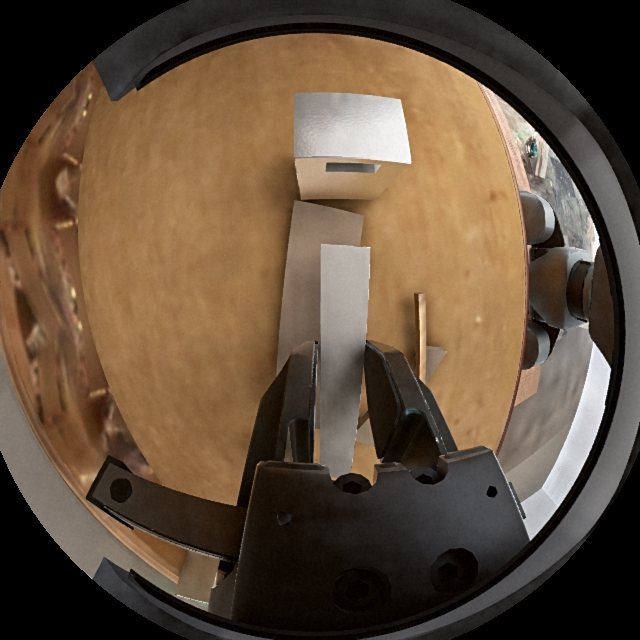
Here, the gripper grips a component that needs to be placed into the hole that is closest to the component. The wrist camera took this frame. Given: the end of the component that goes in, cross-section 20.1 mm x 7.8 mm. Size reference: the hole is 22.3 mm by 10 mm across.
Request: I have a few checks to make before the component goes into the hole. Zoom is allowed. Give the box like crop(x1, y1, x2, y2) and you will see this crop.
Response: crop(130, 40, 510, 420)
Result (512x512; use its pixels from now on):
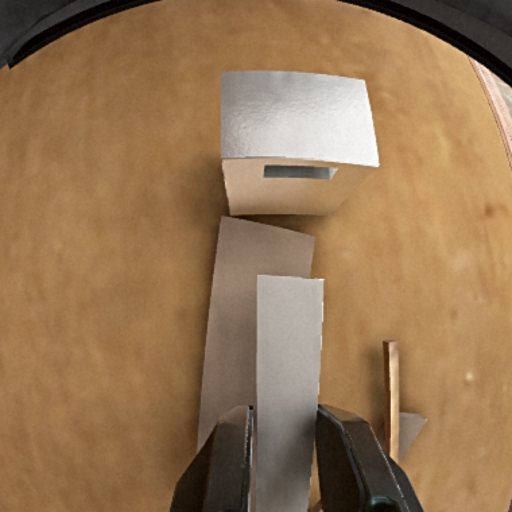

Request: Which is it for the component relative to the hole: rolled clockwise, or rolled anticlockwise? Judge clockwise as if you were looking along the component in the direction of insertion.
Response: anticlockwise

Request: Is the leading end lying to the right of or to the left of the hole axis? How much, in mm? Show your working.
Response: Leading end at x=291, y=276, hole at x=299, y=172
Gap along the axis ≈ 34.0 mm
Pushed straight in, it lands at x=286, y=175
Its miss has a component of 13.2 px to the left
Scale that way ≈ 3.18 px/mm
Offset = 13.2 / 3.18 = 4.2 mm
=> 4.2 mm left

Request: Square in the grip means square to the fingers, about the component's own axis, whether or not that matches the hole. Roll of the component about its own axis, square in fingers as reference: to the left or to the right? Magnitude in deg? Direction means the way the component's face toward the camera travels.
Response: 8 degrees left

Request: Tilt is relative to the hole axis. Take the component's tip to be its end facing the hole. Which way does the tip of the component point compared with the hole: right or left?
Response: Right

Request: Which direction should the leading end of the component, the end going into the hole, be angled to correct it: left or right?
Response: left
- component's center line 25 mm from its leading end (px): x=288, y=356
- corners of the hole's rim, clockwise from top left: x=264, y=164, x=338, y=168, x=330, y=179, x=262, y=177
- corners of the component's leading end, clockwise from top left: x=257, y=275, x=324, y=277, x=322, y=279, x=260, y=277
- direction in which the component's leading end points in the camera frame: [0.02, -0.97, -0.23]
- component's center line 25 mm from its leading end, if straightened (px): x=292, y=356
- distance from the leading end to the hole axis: 4.9 mm
